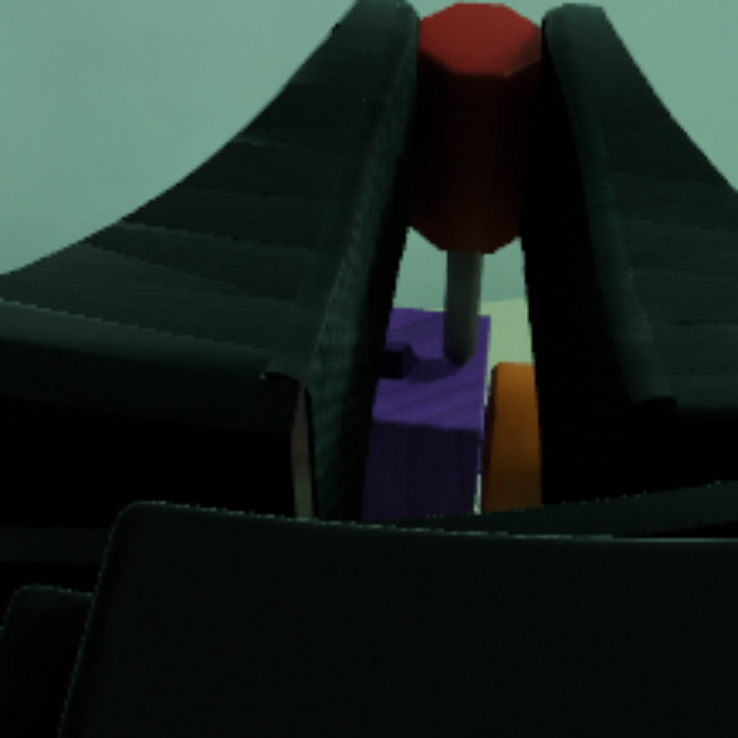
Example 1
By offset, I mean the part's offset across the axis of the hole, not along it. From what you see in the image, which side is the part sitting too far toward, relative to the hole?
The right

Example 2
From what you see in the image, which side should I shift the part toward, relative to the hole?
The left

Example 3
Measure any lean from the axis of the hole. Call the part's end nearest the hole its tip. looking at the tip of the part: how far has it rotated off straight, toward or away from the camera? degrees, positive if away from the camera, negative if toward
+9°
